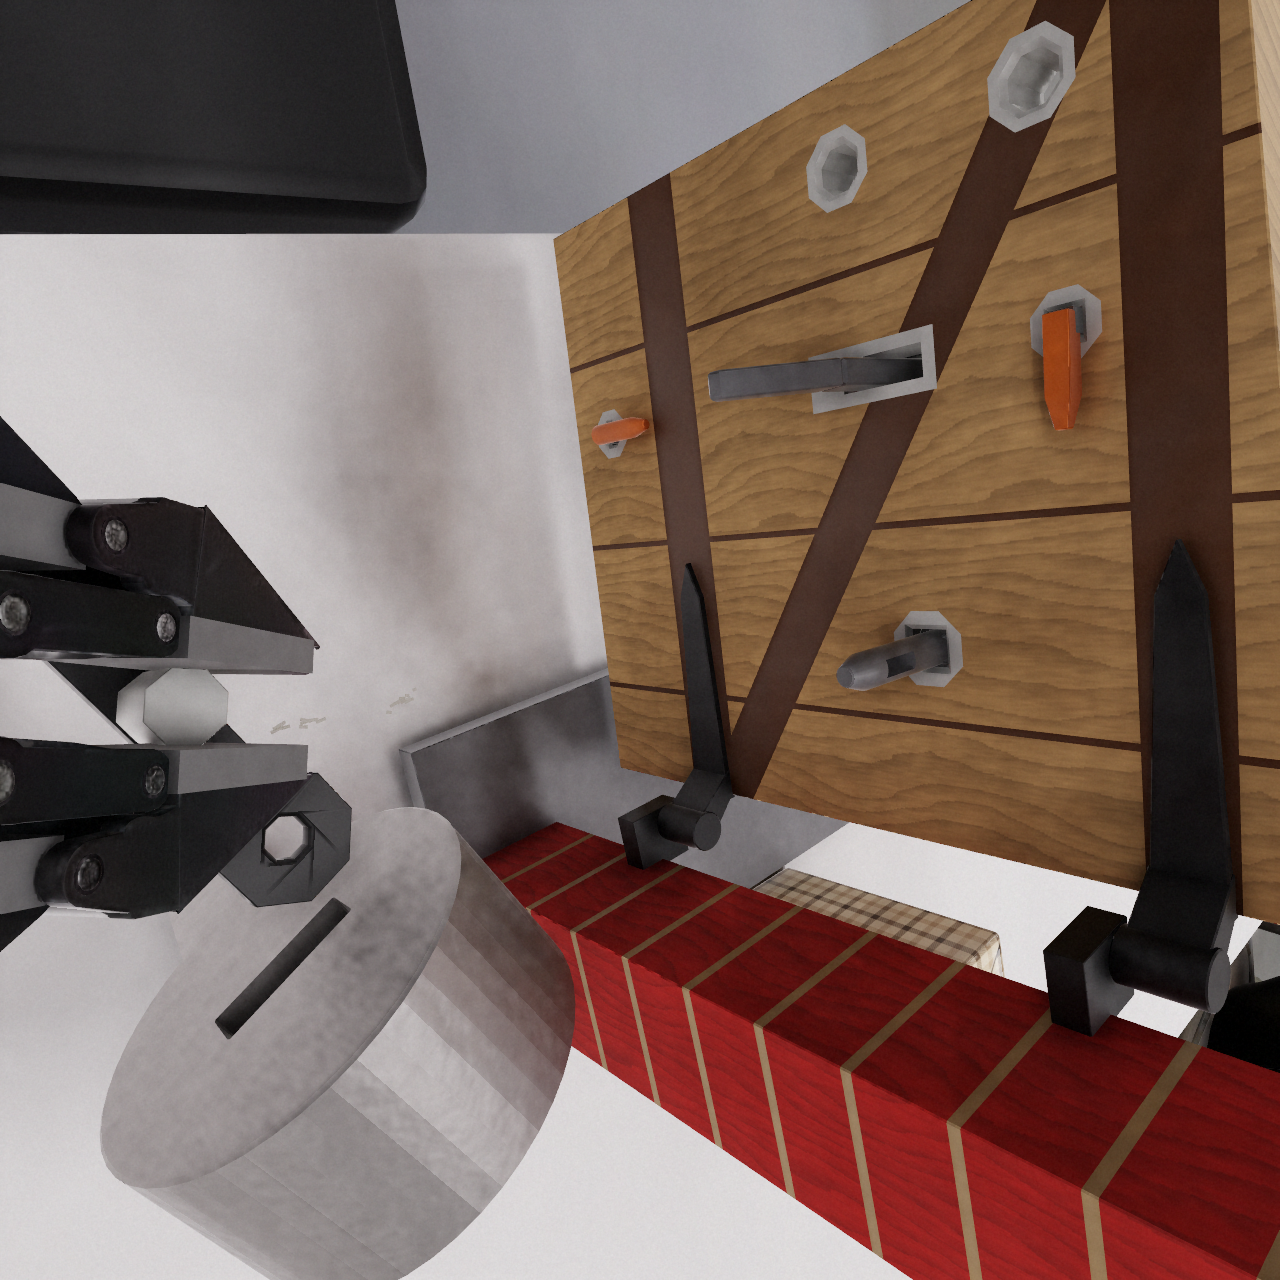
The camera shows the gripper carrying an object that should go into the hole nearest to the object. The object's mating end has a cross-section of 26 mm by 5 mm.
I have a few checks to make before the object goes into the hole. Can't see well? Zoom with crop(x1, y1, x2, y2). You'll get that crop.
crop(10, 550, 650, 1190)
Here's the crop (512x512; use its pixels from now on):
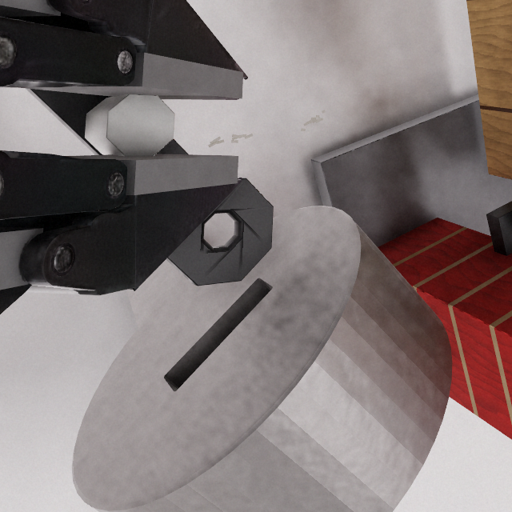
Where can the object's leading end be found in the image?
(253, 263)
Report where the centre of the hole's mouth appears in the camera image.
(219, 331)
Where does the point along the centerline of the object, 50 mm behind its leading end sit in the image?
(111, 123)
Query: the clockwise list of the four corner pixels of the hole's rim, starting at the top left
(258, 277), (273, 287), (174, 392), (163, 377)
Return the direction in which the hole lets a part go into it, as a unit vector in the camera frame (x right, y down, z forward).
[0.49, 0.76, 0.43]
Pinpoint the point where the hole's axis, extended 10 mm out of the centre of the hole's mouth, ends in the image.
(192, 307)
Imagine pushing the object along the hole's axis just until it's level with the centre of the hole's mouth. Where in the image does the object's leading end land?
(268, 277)
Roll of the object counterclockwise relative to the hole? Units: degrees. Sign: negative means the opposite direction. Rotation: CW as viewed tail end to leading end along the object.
5
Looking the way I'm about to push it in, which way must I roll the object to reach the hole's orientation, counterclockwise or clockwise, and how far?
Clockwise, 5°.
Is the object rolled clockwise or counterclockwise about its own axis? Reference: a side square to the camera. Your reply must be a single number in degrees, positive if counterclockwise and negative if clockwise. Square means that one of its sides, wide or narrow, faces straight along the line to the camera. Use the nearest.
9
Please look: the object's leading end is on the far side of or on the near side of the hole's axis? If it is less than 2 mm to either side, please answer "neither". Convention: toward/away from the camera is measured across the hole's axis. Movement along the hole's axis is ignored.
neither
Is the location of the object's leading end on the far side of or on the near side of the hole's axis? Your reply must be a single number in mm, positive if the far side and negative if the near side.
1.4
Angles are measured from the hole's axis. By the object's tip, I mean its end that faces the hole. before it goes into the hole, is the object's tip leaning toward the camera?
yes
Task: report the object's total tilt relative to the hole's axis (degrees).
3°
